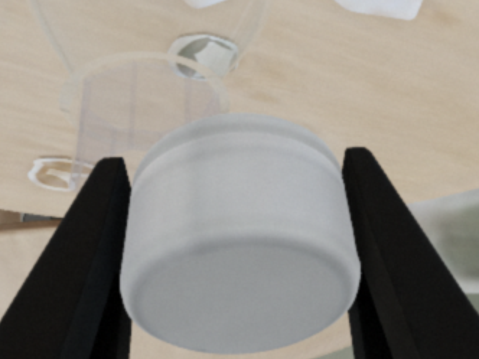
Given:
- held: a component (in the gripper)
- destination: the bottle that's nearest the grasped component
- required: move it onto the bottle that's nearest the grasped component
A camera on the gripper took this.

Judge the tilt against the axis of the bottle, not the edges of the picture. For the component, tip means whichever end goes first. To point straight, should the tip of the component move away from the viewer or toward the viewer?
toward
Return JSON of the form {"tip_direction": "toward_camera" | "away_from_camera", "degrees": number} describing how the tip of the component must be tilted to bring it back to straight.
{"tip_direction": "toward_camera", "degrees": 14}
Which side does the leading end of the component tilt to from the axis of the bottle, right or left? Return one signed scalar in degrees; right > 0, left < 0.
2
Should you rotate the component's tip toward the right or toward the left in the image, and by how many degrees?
Toward the left, 2°
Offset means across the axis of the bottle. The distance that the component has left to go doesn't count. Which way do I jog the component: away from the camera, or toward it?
away
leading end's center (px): [238, 176]
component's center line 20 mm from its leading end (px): [242, 292]
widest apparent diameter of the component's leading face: 199 px
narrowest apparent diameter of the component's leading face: 127 px
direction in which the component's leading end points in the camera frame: [-0.09, -0.65, 0.76]
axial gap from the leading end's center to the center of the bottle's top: 0.64 cm
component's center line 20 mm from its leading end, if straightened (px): [245, 306]
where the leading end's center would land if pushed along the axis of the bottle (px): [236, 140]
